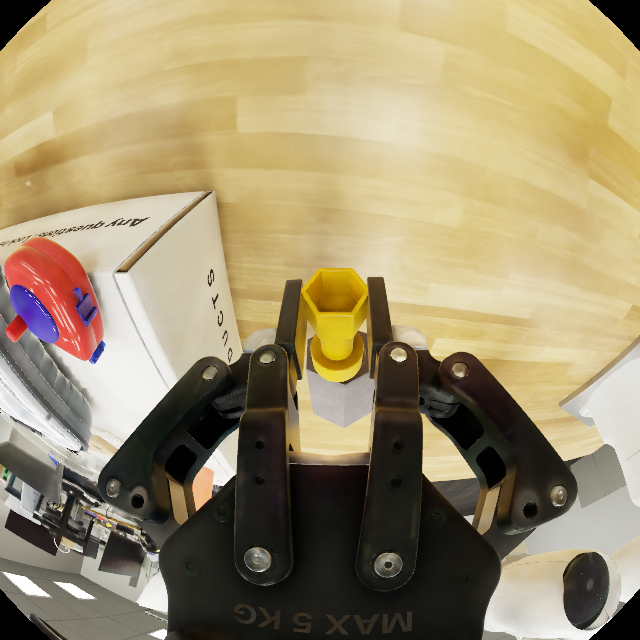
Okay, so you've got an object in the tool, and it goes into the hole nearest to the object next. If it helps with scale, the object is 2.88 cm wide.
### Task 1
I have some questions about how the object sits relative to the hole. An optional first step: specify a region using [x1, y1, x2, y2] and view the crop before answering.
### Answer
[230, 210, 460, 440]
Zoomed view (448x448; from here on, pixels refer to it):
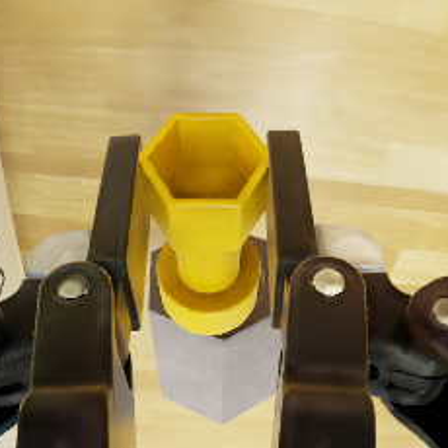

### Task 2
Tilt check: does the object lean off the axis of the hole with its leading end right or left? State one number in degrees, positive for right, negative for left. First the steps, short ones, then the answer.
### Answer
Leading end at (209, 291)
50 mm back along its center line: (206, 198)
If it were straight, that would be at (204, 156)
The difference has a component of 1.6 px right
At about 4.28 px/mm, that's 1.6 / 4.28 = 0.4 mm
Its tail end leans asin(0.4 / 50) = 0° that way
=> 0

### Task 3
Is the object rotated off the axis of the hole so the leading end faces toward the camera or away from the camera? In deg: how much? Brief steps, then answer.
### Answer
Leading end at (209, 291)
50 mm back along its center line: (206, 198)
If it were straight, that would be at (204, 156)
The difference has a component of 35.3 px toward the camera
At about 2.63 px/mm, that's 35.3 / 2.63 = 13.4 mm
Its tail end leans asin(13.4 / 50) = 16° that way, so its leading end points away from the camera
=> away, 16°

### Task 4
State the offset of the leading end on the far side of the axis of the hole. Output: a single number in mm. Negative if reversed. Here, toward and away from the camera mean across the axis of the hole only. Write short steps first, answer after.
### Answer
Leading end at (209, 291), hole at (218, 276)
Gap along the axis ≈ 7.3 mm
Pushed straight in, it lands at (209, 306)
Its miss has a component of 29.8 px toward the camera
Scale that way ≈ 2.38 px/mm
Offset = 29.8 / 2.38 = 12.5 mm
=> -12.5

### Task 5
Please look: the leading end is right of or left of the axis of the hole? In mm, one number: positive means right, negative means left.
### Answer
-3.2

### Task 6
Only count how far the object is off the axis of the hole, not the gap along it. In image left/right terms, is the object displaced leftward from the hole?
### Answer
Yes

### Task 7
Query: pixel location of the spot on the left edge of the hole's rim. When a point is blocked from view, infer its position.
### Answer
(173, 277)

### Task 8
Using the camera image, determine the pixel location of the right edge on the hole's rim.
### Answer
(264, 275)

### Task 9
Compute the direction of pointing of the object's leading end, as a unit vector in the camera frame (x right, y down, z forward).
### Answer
[0.06, 0.54, 0.84]

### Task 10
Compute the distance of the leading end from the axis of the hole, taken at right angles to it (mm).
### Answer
12.9 mm
